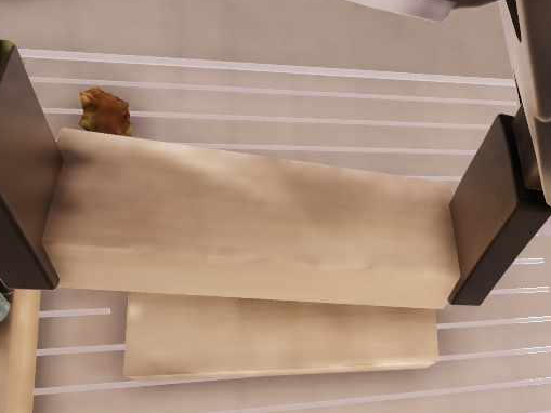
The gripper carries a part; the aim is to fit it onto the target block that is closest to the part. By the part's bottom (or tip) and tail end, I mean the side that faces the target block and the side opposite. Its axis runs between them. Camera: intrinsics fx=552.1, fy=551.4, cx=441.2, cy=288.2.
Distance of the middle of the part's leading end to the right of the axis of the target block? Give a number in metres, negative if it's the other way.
-0.0049
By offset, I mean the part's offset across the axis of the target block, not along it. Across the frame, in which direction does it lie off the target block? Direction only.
left
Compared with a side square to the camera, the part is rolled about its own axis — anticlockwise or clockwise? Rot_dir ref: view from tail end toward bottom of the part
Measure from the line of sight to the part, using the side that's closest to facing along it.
anticlockwise
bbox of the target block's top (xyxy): [122, 271, 439, 378]
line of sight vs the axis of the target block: 12°
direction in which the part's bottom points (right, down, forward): [-0.33, 0.50, 0.80]
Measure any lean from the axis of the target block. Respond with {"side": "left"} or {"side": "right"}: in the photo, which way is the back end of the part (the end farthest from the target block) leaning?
{"side": "right"}
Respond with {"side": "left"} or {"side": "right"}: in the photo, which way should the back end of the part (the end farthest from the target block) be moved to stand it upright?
{"side": "left"}
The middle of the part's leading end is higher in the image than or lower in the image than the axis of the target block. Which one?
higher
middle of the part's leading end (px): [270, 248]
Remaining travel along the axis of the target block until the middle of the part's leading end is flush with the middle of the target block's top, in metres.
Hard to tell when looking along the axis: about 0.0200 to 0.0360 m. A look from the side would help.
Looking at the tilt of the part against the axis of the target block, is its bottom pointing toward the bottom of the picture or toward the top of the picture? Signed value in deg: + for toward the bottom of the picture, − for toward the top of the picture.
+16
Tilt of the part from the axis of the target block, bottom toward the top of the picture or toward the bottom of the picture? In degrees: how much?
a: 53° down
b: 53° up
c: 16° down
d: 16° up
c
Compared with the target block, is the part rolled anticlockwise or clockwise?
clockwise
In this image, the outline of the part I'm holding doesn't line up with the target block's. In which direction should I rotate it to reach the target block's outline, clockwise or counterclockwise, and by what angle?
Counterclockwise, 2°.
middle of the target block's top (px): [291, 320]
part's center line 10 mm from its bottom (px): [274, 220]
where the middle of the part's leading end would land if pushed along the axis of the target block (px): [274, 280]
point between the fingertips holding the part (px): [270, 277]
